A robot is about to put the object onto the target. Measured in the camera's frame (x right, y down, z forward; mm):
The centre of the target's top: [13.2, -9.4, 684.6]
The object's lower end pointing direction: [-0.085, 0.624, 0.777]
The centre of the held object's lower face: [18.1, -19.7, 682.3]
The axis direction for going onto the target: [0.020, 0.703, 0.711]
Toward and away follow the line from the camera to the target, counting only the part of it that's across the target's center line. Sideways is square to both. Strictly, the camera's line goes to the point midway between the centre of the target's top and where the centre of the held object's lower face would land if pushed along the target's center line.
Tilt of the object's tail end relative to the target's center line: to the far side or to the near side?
near side
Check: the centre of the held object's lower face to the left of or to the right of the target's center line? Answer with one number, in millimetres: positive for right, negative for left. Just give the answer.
5.1
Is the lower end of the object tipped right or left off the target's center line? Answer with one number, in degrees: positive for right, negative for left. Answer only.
-6
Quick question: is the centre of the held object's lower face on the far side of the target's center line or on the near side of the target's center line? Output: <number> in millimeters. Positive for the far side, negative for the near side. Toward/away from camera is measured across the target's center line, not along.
5.8
